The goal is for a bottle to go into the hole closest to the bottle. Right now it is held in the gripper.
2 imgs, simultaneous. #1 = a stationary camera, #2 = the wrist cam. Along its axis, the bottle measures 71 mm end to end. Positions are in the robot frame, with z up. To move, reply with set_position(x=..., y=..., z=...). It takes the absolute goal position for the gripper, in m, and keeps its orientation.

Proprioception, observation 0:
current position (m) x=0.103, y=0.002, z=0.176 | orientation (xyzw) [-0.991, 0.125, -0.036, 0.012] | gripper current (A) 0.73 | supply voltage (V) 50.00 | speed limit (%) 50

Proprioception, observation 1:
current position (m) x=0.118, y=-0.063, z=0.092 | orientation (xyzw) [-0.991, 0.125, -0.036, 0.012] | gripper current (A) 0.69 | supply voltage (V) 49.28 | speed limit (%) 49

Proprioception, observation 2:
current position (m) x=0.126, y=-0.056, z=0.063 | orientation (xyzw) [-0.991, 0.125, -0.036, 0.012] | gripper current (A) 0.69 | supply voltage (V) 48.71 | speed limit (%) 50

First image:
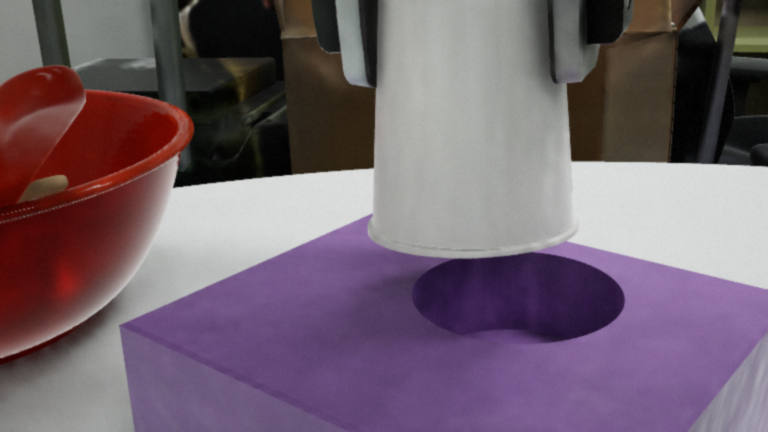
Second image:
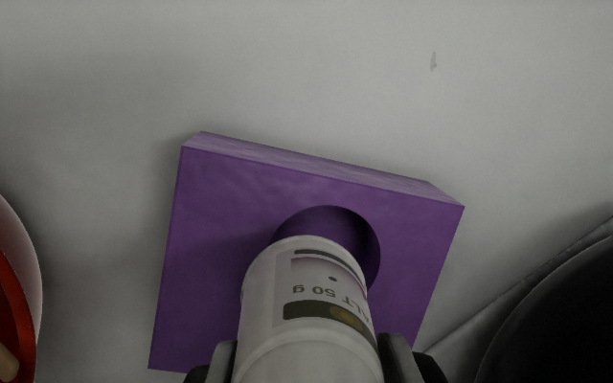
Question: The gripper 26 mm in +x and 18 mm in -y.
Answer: set_position(x=0.152, y=-0.074, z=0.063)
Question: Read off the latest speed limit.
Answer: 50%
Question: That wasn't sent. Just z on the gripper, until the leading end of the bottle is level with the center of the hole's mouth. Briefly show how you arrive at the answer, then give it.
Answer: Now at x=0.126, y=-0.056, z=0.063
Move by x=0.000, y=0.000, z=-0.015
x: 0.126 + 0.000 = 0.126
y: -0.056 + 0.000 = -0.056
z: 0.063 - 0.015 = 0.048
=> set_position(x=0.126, y=-0.056, z=0.048)
